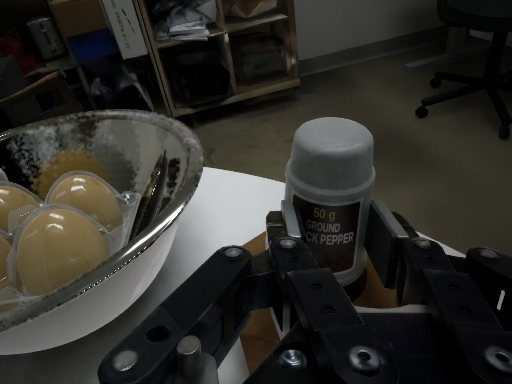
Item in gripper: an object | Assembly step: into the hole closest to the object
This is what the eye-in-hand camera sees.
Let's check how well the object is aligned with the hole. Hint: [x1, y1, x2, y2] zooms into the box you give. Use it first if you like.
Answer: [170, 50, 480, 360]
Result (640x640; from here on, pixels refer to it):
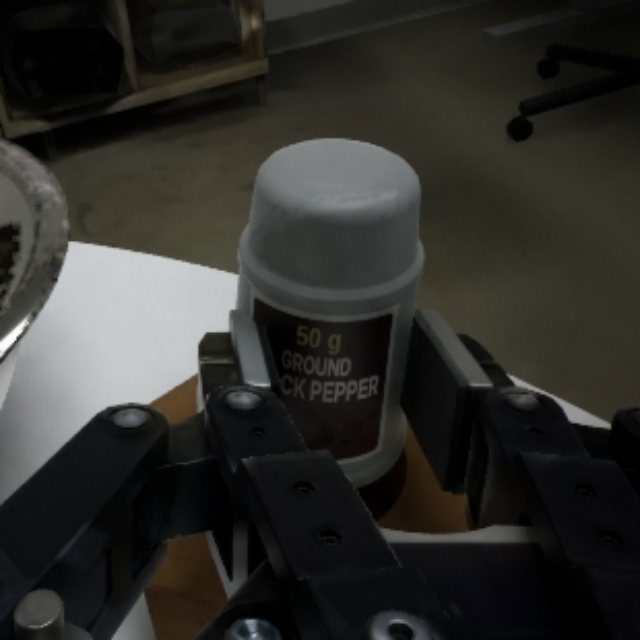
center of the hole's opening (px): (309, 458)
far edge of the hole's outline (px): (307, 392)
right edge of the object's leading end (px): (404, 428)
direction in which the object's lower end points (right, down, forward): [0.03, 0.81, 0.59]
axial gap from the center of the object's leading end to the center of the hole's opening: 5 mm
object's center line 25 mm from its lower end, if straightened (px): (309, 346)
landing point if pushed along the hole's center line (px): (312, 436)

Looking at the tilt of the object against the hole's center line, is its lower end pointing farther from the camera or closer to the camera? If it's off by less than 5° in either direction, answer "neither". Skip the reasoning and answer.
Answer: neither

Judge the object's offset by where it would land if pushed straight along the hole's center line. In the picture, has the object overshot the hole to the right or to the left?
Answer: It has overshot to the right.

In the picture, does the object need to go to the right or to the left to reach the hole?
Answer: It needs to go to the left.

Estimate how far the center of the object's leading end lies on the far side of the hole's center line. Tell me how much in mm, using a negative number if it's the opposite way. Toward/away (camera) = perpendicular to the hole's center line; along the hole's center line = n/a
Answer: 7
